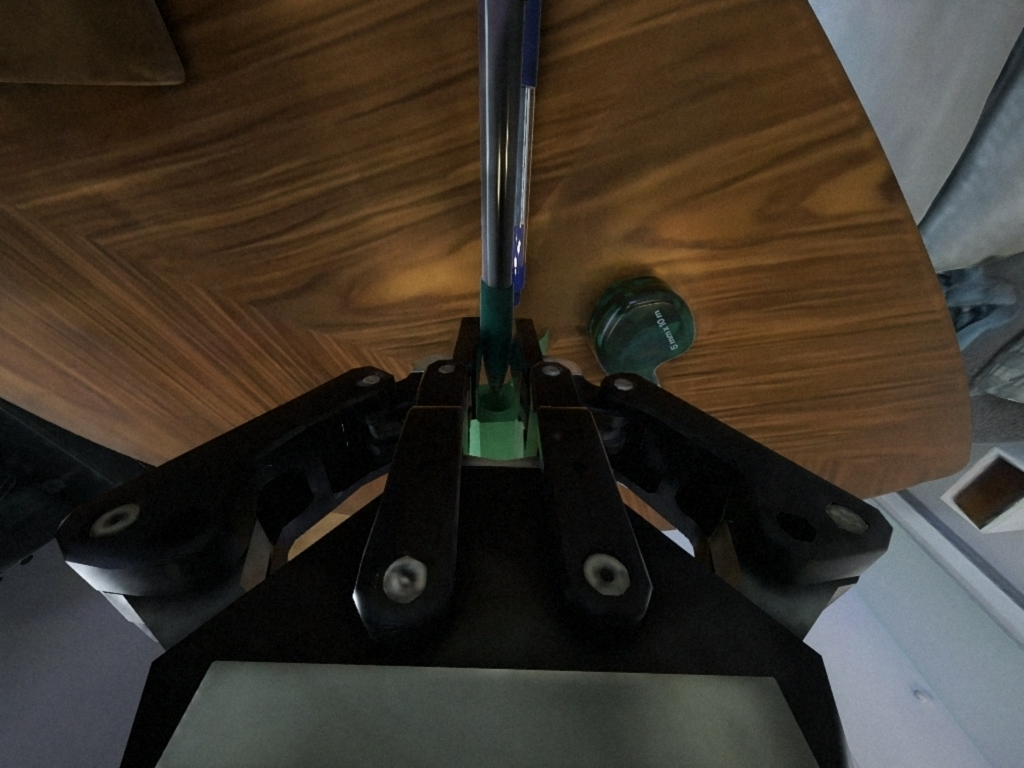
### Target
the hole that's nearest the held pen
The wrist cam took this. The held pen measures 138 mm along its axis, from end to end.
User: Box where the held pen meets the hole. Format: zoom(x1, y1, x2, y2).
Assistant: zoom(400, 300, 550, 450)
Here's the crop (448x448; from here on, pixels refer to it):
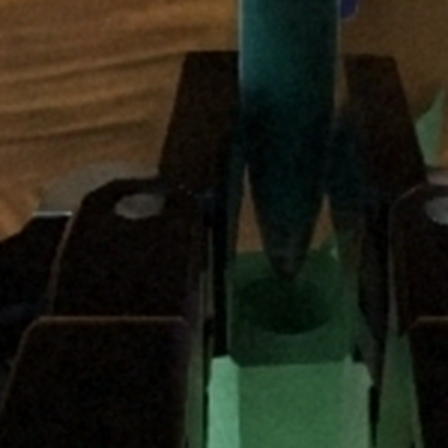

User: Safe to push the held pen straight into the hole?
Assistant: Not yet. Swing the held pen's tail end 7° away from the camera, pivoting on its leading end. Shift the held pen 4.6 mm towards the camera. Then slide it straight in.

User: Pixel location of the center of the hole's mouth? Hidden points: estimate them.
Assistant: [284, 304]

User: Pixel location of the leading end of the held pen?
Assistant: [285, 274]

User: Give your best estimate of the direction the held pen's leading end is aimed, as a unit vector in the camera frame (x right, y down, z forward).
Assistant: [-0.05, 0.69, 0.72]

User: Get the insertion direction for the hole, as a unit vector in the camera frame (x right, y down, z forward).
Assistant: [-0.03, 0.77, 0.63]

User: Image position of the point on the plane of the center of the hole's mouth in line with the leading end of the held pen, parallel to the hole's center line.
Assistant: [285, 282]
